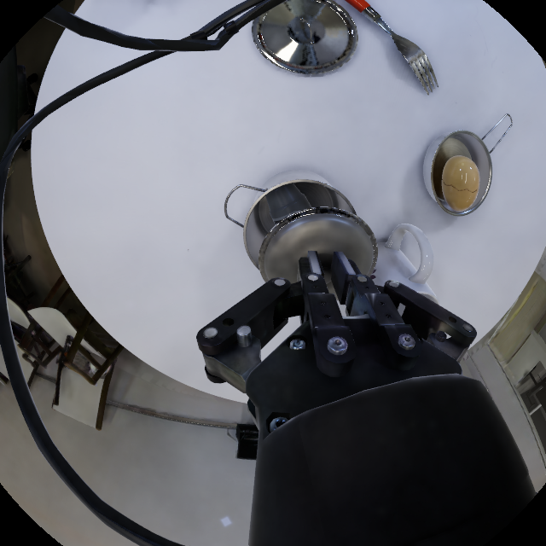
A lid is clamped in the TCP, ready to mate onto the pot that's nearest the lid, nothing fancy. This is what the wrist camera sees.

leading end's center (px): [319, 262]
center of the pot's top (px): [302, 237]
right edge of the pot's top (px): [359, 223]
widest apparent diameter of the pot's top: 116 px
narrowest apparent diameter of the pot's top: 106 px
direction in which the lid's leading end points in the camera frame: [0.03, -0.64, 0.76]
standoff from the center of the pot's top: 13 mm
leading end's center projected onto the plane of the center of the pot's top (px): [317, 254]
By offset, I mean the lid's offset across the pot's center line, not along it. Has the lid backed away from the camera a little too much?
Yes
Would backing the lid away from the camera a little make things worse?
Yes
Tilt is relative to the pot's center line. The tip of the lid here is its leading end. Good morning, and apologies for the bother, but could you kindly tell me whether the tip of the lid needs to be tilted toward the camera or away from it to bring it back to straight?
Away
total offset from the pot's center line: 20 mm
